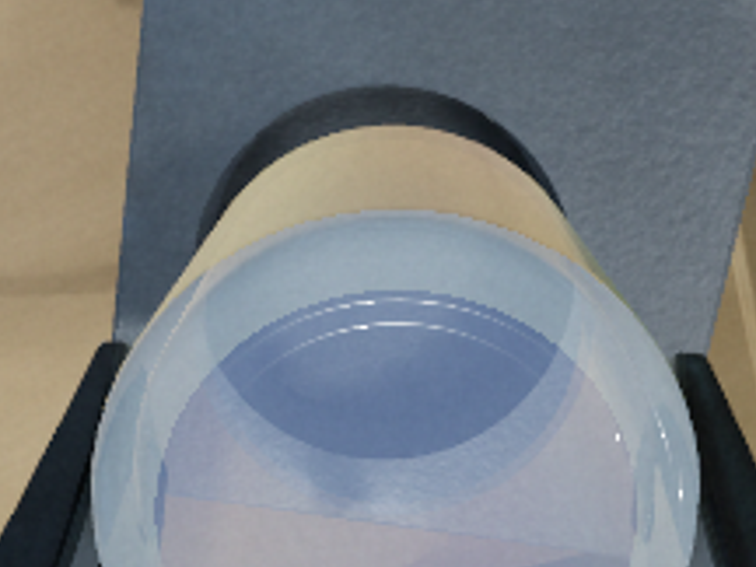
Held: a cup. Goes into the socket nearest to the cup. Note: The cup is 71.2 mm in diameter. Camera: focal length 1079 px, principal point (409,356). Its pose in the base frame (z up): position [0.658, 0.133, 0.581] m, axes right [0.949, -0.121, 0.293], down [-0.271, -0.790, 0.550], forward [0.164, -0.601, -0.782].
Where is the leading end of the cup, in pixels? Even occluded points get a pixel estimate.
(393,330)
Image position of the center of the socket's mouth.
(384,281)
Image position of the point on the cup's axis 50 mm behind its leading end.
(395,427)
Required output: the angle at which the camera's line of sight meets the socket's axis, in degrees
12 deg
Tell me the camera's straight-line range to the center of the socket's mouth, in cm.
21.6 cm
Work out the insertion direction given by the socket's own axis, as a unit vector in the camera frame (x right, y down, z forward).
[-0.03, -0.27, 0.96]
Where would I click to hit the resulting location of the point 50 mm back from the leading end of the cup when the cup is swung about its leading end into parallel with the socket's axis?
(399,424)
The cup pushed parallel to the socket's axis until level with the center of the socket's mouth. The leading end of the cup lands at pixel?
(391,297)
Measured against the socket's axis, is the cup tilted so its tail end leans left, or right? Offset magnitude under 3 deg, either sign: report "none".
none
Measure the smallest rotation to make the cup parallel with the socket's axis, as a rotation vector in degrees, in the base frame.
[0, 1, 0]
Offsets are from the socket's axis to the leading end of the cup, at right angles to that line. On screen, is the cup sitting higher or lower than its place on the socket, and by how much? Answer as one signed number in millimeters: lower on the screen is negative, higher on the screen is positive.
-3.2 mm
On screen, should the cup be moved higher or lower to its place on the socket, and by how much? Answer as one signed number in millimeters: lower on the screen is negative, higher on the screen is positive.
+3.2 mm
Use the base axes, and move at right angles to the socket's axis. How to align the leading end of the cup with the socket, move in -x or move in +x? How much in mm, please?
-x, 0.6 mm
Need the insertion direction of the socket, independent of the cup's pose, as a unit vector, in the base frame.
[0.20, -0.36, -0.91]
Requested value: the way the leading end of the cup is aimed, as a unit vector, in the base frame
[0.22, -0.35, -0.91]
